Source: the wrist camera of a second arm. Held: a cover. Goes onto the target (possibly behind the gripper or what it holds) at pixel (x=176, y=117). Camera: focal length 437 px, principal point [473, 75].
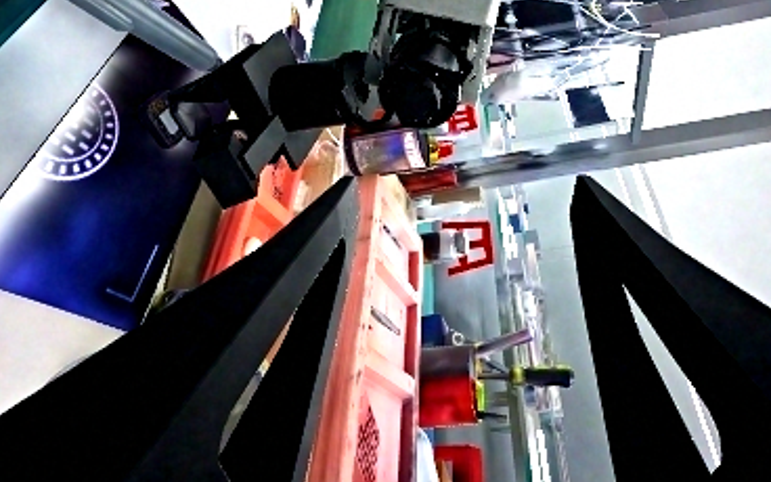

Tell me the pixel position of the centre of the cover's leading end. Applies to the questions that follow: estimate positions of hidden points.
[190, 115]
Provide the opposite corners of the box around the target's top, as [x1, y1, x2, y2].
[161, 100, 190, 134]
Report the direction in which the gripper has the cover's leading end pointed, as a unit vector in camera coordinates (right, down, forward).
[-0.98, 0.16, 0.14]
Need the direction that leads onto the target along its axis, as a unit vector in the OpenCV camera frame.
[-0.98, 0.19, 0.10]
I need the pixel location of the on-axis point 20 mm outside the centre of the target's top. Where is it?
[197, 113]
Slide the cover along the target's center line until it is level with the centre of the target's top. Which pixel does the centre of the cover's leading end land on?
[179, 117]
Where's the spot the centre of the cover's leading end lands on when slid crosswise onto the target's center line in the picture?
[187, 114]
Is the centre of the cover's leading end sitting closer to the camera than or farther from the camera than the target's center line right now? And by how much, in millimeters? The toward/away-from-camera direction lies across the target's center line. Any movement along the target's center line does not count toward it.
Can't tell exactly from this view: probably between 0 mm and 10 mm farther. I'd look again from closer, or from another side.
